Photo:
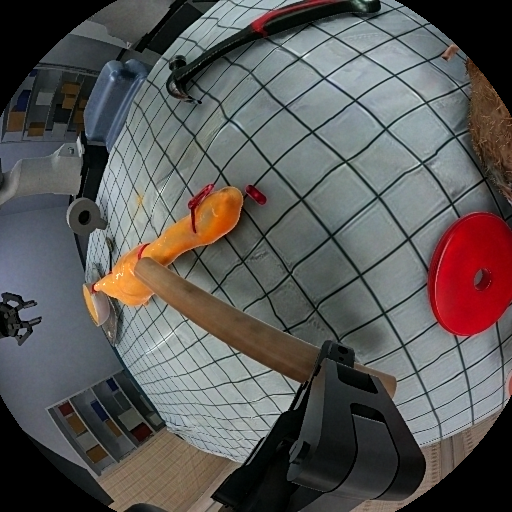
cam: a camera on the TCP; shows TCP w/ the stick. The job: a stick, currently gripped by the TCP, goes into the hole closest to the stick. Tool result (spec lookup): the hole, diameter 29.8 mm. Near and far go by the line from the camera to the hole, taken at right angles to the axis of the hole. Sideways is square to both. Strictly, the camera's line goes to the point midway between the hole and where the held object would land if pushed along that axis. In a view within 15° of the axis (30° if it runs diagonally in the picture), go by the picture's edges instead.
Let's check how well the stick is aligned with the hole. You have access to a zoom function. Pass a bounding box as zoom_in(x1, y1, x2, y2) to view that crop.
zoom_in(10, 150, 210, 350)
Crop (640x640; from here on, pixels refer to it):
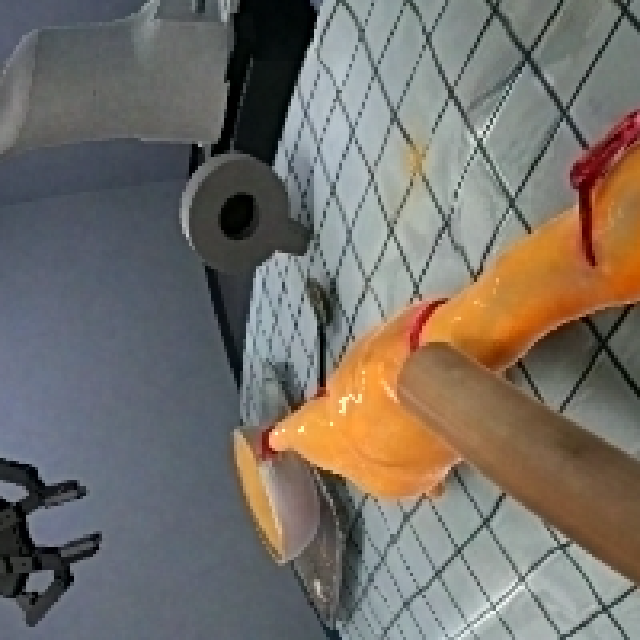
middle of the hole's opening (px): (239, 217)
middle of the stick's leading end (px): (429, 379)
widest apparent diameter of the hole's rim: 48 px
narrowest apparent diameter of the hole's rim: 41 px
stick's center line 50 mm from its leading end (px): (523, 446)
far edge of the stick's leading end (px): (453, 397)
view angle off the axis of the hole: 18°
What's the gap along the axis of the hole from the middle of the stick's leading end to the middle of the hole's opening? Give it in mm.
Unclear from this far: about 230 to 276 mm. A closer look would settle it.
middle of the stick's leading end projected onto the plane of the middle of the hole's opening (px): (241, 219)
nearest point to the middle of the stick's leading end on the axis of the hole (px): (426, 376)
